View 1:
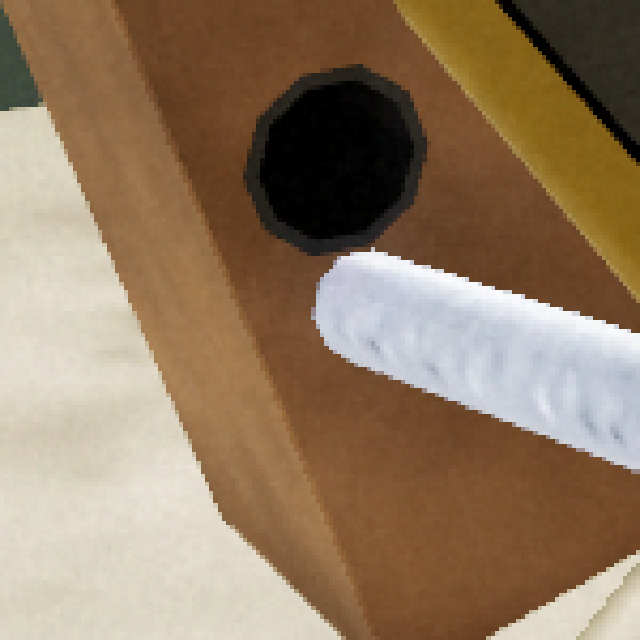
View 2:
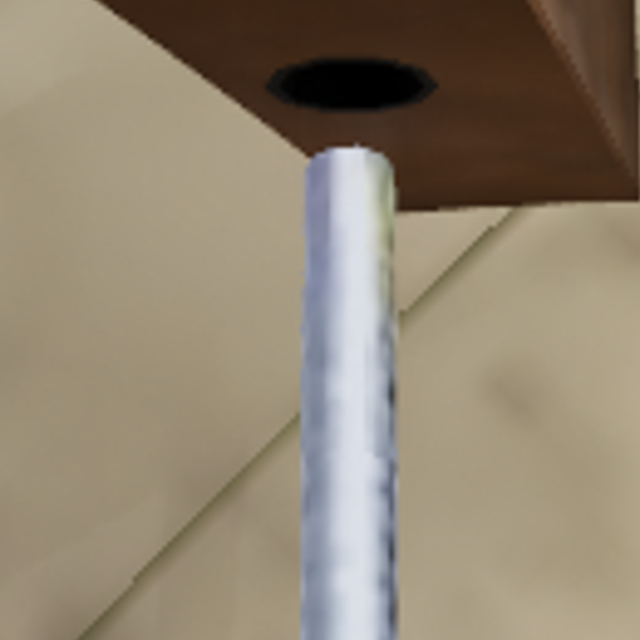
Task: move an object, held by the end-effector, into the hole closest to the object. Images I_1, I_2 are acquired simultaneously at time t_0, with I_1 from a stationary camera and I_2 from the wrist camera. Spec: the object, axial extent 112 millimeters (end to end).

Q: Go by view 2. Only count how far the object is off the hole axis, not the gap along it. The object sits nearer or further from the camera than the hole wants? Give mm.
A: Further, 7.6 mm.
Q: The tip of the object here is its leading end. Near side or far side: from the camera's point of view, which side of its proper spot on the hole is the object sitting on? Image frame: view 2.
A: Far side
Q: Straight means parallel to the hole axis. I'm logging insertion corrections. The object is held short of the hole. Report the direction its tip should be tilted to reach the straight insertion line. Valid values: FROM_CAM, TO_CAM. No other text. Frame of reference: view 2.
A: TO_CAM
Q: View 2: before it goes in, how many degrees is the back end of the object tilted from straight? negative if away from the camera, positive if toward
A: +11°
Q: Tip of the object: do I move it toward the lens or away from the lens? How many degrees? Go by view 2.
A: Toward the lens, 11°
